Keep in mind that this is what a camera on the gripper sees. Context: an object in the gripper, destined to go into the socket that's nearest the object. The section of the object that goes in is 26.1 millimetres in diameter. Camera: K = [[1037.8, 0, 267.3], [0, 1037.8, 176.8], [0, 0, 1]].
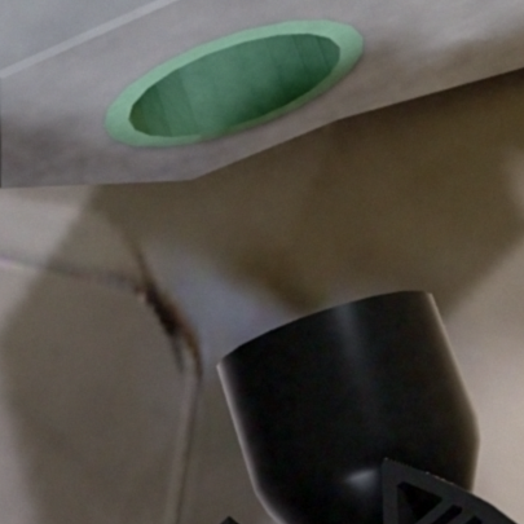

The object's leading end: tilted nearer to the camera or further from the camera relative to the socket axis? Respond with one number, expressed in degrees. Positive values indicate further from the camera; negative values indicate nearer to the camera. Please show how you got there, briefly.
If it were straight, the object would be seen about 84° from end-on
It's seen about 80° from end-on
Its tail end leans 84 - 80 = 4° nearer to the camera, so its leading end points further from the camera
=> 4

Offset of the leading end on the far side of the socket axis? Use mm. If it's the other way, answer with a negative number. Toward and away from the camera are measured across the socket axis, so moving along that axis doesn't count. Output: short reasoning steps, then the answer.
Leading end at (325, 333), socket at (235, 88)
Gap along the axis ≈ 31.0 mm
Pushed straight in, it lands at (241, 96)
Its miss has a component of 9.4 px further from the camera
Scale that way ≈ 2.76 px/mm
Offset = 9.4 / 2.76 = 3.4 mm
=> 3.4

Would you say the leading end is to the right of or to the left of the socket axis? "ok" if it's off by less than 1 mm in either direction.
ok

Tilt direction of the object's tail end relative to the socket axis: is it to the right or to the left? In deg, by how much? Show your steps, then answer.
Leading end at (325, 333)
10 mm back along its center line: (353, 416)
If it were straight, that would be at (354, 416)
The difference has a component of 0.9 px to the left
At about 8.77 px/mm, that's 0.9 / 8.77 = 0.1 mm
Its tail end leans asin(0.1 / 10) = 1° that way, so its leading end points to the right
=> 1° left
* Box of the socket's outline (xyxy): [128, 33, 339, 136]
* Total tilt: 5°
